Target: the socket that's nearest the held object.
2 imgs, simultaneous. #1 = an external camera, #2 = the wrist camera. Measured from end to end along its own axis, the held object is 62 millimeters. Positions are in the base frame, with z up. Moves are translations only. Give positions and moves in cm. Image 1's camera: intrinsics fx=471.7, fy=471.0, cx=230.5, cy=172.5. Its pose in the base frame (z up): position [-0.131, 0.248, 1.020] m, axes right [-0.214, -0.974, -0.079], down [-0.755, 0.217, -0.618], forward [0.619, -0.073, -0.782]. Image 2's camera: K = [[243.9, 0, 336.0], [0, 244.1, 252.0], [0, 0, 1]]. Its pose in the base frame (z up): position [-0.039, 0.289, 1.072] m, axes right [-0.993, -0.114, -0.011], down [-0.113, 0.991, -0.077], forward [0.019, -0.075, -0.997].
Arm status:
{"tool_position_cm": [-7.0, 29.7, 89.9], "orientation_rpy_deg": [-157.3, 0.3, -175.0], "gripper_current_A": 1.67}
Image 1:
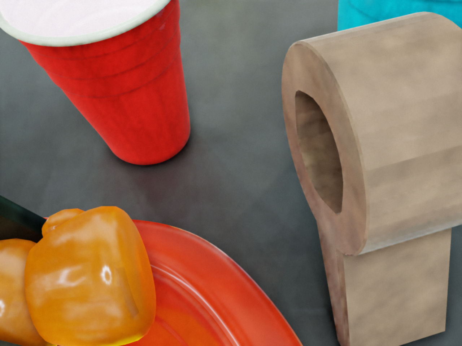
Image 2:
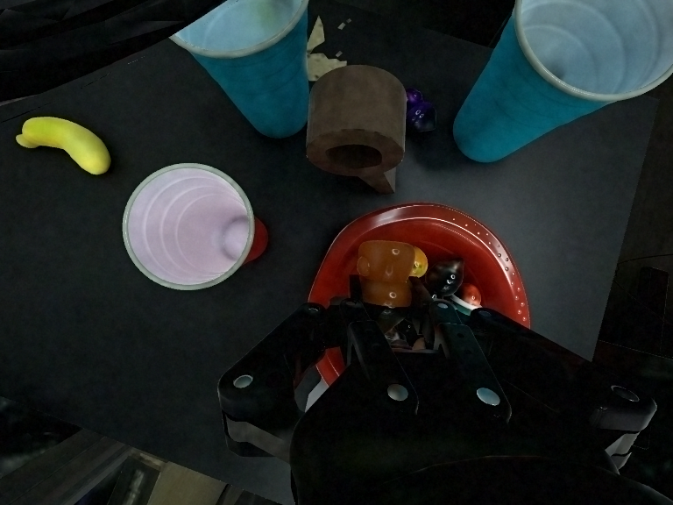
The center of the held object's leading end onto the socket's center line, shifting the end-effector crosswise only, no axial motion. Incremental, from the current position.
[2.4, 0.1, -0.4]
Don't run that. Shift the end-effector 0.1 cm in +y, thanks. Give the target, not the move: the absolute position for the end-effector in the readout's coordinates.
[-7.0, 29.8, 89.9]
